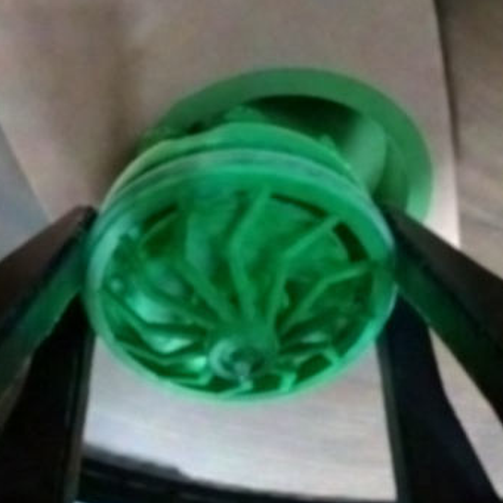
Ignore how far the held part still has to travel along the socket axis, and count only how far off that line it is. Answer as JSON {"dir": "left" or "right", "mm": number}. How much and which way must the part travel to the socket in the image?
{"dir": "right", "mm": 9.2}
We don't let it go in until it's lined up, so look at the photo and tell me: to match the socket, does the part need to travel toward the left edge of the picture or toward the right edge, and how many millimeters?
Toward the right edge, 9.2 mm
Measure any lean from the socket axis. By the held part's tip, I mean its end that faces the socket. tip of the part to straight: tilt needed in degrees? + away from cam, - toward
-6.0°
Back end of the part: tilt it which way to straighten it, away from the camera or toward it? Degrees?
Away from the camera, 6.0°
